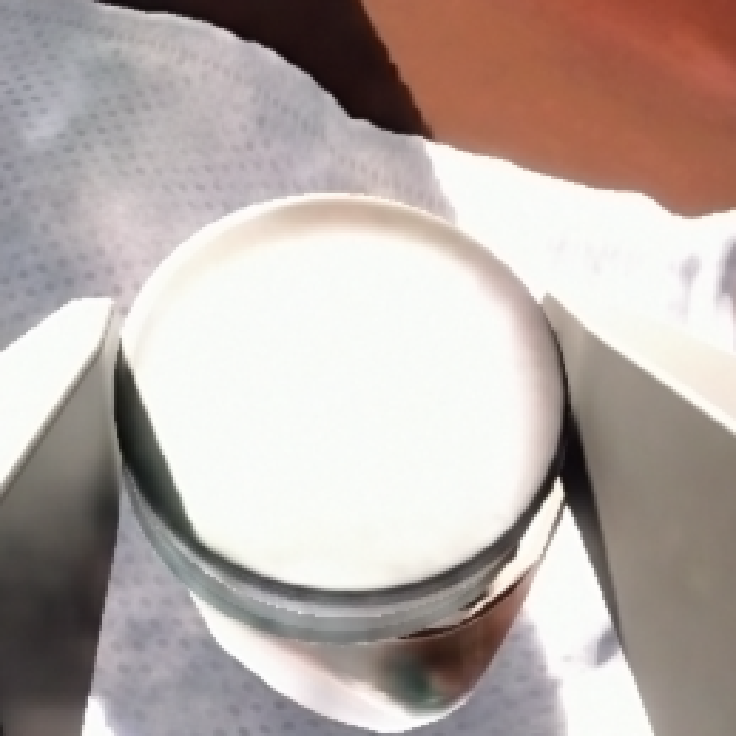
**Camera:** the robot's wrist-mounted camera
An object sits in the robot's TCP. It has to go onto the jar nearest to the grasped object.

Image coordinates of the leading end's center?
(334, 438)

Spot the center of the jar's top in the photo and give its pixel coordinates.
(404, 452)

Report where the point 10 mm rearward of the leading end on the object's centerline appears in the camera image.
(343, 392)

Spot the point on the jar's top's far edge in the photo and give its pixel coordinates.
(438, 306)

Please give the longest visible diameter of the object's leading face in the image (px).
423 px

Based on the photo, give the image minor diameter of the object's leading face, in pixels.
384 px

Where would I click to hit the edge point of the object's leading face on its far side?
(379, 265)

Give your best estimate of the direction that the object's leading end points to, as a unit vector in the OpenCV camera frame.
[-0.01, 0.47, 0.88]

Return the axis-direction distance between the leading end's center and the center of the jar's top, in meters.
0.0083 m

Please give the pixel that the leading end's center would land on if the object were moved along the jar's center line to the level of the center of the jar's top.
(330, 464)

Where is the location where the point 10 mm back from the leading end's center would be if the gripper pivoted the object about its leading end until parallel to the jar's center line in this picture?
(340, 400)

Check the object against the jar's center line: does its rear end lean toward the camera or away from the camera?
Away

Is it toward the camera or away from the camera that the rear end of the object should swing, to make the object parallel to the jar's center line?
Toward

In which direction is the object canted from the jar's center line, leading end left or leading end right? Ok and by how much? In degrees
Left, 0.4 deg

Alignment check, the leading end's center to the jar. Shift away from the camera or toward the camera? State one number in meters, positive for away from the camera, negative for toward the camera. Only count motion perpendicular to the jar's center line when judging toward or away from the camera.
+0.0034
